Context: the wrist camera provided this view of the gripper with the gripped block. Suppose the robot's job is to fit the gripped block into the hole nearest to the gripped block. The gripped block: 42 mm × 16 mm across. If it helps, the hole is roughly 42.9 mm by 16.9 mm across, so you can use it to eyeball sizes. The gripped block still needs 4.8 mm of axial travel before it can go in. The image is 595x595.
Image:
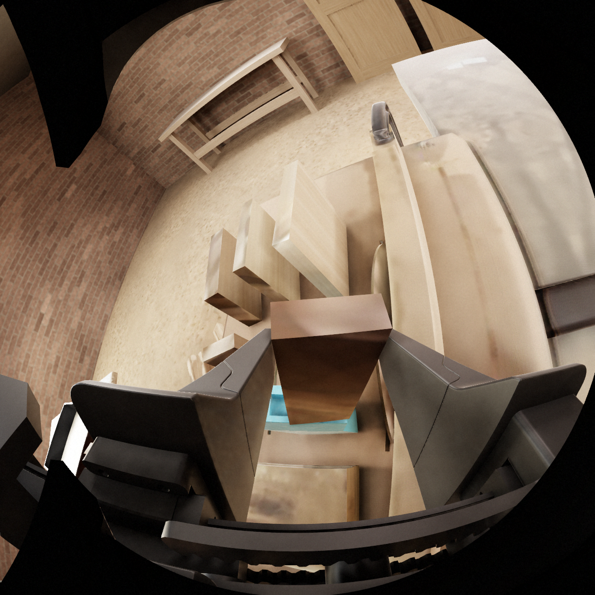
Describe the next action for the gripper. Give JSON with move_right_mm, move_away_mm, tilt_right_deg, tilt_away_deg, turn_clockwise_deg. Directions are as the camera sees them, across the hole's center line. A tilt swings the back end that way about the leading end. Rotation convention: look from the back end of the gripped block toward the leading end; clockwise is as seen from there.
{"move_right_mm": -14.0, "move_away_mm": 5.7, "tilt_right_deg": 0, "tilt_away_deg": -1, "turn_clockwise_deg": 6}
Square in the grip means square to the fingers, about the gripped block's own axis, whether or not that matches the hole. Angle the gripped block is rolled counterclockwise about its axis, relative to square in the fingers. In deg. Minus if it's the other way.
4
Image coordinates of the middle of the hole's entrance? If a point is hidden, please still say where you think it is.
(299, 405)
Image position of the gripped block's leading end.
(318, 411)
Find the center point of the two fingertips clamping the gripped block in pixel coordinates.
(323, 340)
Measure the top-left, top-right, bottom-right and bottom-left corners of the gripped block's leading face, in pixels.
(288, 403), (346, 398), (349, 418), (289, 424)
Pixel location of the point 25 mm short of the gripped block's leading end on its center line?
(320, 400)
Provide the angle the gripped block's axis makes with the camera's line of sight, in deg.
17 degrees
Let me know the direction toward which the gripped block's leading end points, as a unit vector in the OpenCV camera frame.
[0.03, 0.63, 0.77]
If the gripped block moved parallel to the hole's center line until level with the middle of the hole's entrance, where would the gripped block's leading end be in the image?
(318, 413)
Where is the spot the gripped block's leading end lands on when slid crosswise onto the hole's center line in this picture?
(299, 403)
